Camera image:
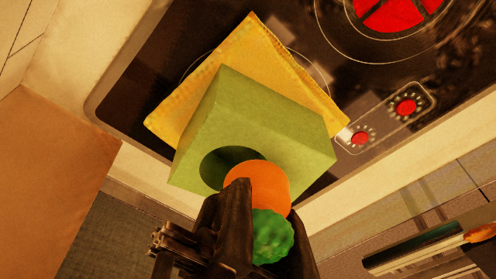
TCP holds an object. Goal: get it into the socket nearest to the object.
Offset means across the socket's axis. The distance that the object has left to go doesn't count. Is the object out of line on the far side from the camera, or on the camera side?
On the far side from the camera, 4.7 mm.
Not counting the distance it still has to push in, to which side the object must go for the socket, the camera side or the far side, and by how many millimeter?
To the camera side, 4.7 mm.
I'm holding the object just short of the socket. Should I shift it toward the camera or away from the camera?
I should shift it toward the camera.
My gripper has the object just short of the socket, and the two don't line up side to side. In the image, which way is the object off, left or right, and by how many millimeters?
Right, 12.1 mm
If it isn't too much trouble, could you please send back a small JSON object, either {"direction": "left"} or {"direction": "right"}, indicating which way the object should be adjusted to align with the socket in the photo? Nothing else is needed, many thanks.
{"direction": "left"}
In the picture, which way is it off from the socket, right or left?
right
